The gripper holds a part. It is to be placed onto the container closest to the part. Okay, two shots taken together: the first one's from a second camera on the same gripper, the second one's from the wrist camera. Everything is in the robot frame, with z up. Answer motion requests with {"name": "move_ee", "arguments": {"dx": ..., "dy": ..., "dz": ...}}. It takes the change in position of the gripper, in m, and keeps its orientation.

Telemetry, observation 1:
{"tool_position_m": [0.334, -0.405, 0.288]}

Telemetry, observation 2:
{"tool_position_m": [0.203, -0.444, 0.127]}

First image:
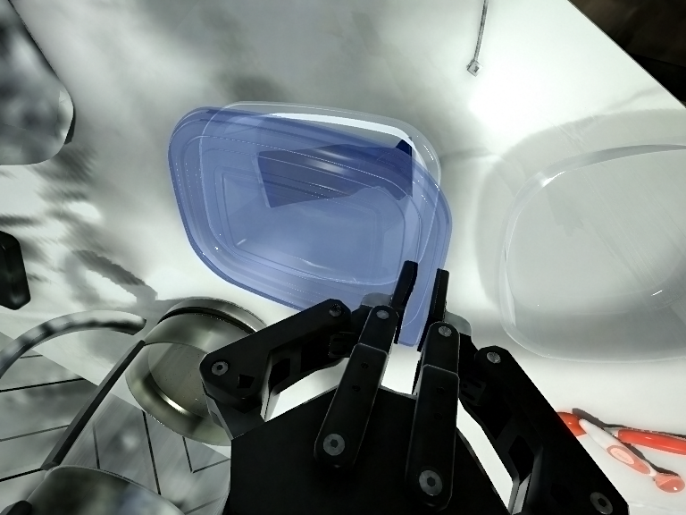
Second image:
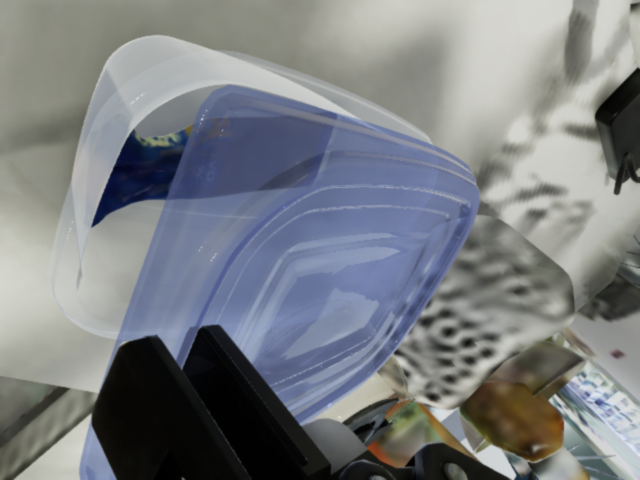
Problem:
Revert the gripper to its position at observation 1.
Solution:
{"name": "move_ee", "arguments": {"dx": 0.131, "dy": 0.039, "dz": 0.161}}

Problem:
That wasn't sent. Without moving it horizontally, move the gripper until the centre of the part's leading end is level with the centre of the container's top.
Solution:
{"name": "move_ee", "arguments": {"dx": 0.000, "dy": 0.000, "dz": -0.038}}
